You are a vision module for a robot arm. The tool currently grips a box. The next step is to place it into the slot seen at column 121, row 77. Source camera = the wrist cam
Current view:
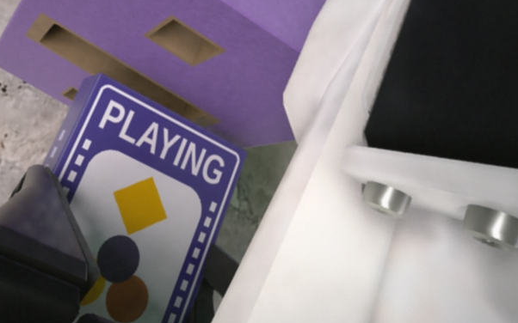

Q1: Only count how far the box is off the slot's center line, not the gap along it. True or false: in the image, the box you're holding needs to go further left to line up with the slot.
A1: True

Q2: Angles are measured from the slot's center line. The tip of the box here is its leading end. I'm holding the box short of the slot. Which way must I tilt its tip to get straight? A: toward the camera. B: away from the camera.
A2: B

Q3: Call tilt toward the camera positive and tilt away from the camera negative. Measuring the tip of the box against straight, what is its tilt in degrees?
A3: +7°

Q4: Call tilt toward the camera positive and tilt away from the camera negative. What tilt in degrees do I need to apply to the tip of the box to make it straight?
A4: -7°
